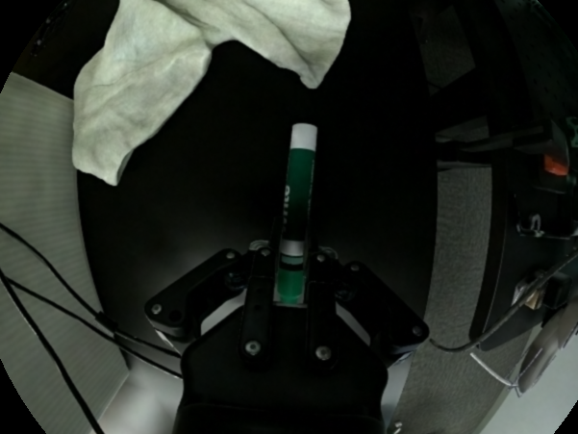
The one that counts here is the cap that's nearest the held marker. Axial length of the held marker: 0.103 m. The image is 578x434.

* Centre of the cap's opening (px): (291, 266)
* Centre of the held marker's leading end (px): (291, 265)
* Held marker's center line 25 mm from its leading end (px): (294, 232)
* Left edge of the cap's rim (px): (280, 265)
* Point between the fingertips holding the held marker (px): (295, 229)
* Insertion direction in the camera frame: [-0.09, 0.99, 0.14]
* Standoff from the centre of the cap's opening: 1.2 mm
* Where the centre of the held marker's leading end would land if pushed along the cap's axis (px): (291, 266)

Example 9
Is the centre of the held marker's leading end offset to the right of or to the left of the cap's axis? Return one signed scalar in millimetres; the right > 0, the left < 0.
-0.3

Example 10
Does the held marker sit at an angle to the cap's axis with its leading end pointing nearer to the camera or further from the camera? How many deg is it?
0°

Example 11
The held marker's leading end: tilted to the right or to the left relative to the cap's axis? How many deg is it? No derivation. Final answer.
1° left

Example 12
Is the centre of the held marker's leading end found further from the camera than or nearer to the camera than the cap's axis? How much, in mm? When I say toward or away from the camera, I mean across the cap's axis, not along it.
Can't tell exactly from this view: probably between 10.0 mm nearer and 1.0 mm further. A closer look or another angle would help.
